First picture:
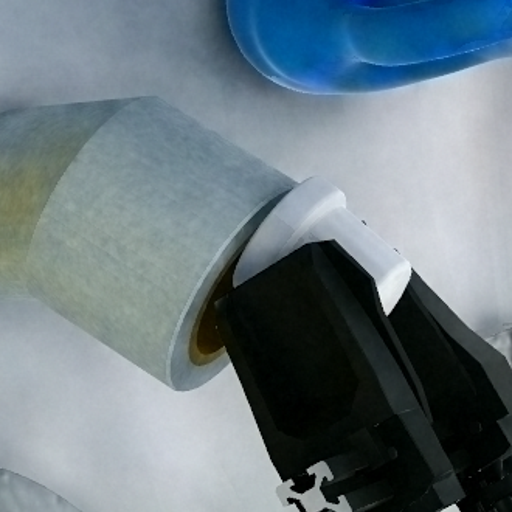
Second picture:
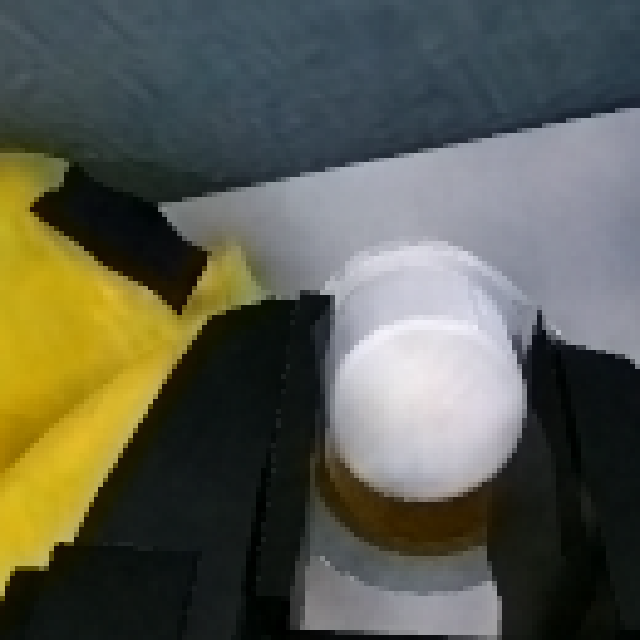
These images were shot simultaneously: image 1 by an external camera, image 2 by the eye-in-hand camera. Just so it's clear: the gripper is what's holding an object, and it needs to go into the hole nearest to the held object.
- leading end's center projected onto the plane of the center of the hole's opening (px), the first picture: (268, 226)
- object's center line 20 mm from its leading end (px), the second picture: (425, 402)

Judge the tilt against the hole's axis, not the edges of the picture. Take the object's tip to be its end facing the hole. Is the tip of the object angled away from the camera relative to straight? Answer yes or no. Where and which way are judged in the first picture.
no

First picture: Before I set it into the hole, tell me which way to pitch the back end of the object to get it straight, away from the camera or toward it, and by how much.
Toward the camera by 3°
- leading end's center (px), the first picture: (277, 231)
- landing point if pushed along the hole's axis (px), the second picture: (413, 337)

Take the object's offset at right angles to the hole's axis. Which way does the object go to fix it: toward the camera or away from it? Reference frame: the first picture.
Away from the camera, 7.2 mm.
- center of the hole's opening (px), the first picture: (242, 290)
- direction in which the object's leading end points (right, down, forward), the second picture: [-0.12, -0.38, 0.92]
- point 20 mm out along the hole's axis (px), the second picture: (441, 504)

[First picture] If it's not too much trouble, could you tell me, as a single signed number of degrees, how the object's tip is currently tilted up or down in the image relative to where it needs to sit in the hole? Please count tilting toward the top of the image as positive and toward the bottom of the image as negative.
+5°

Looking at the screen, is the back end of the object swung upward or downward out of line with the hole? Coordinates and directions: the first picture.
downward
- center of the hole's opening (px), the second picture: (431, 444)
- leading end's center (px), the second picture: (414, 340)

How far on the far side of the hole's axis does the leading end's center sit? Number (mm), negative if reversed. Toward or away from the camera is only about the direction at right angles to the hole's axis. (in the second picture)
-14.3

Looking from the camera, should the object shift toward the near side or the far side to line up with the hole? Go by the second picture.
Far side

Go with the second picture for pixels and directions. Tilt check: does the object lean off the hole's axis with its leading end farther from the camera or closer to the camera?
closer

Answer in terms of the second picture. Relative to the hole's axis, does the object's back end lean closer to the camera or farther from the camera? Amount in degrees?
farther, 6°
